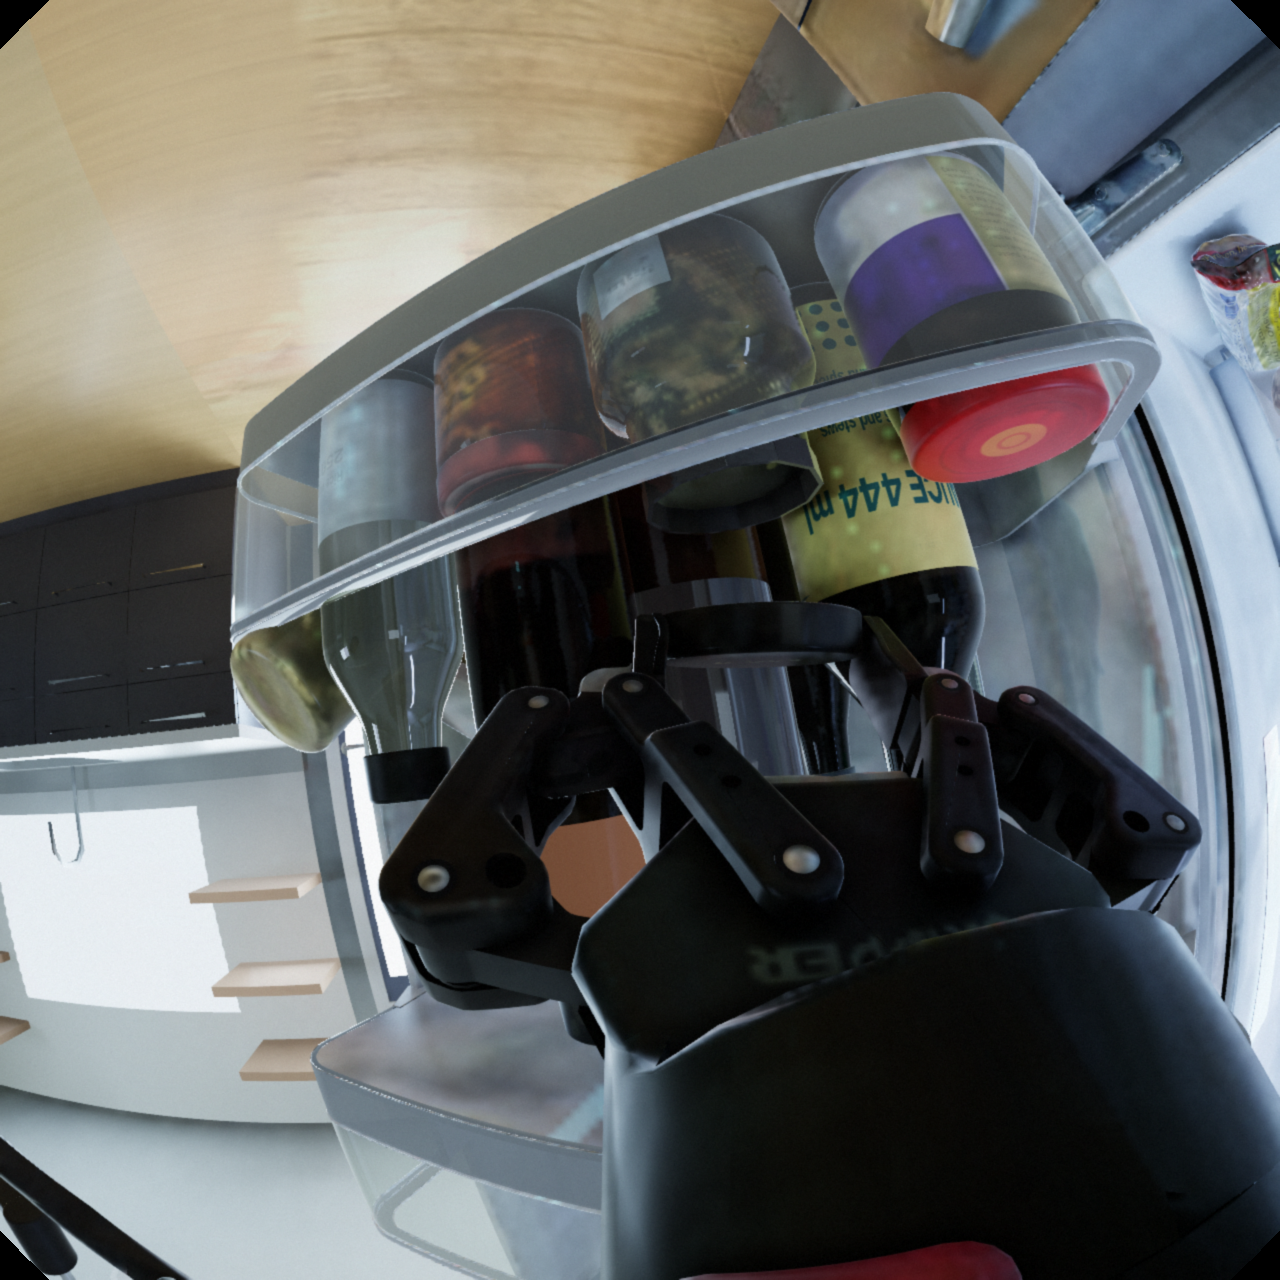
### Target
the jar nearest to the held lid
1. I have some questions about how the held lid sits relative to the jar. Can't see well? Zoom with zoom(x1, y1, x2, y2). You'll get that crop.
zoom(520, 310, 920, 710)
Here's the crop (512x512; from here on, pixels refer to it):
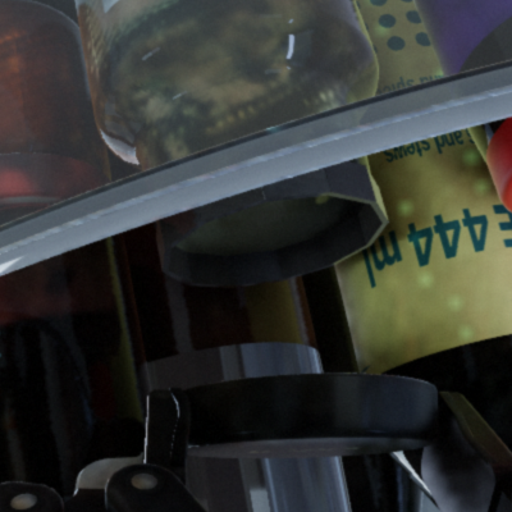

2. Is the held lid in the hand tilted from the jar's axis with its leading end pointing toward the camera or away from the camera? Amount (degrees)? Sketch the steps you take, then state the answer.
If it were straight, the held lid would be seen about 81° from end-on
It's seen about 82° from end-on
Its rear end leans 82 - 81 = 1° away from the camera, so its leading end points toward the camera
Answer: 1° toward

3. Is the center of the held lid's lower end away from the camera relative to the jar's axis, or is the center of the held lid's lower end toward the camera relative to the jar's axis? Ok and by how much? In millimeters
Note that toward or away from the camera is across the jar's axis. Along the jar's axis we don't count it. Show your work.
Leading end at (304, 395), jar at (275, 247)
Gap along the axis ≈ 33.5 mm
Pushed straight on, it lands at (275, 255)
Its miss has a component of 8.1 px away from the camera
Scale that way ≈ 1.51 px/mm
Offset = 8.1 / 1.51 = 5.4 mm
Answer: 5.4 mm away
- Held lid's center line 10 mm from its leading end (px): (306, 440)
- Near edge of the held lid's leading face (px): (299, 373)
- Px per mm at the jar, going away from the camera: 1.6
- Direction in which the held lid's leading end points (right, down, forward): [-0.01, -0.99, 0.11]
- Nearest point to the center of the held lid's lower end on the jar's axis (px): (305, 391)
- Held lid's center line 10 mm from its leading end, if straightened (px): (313, 439)
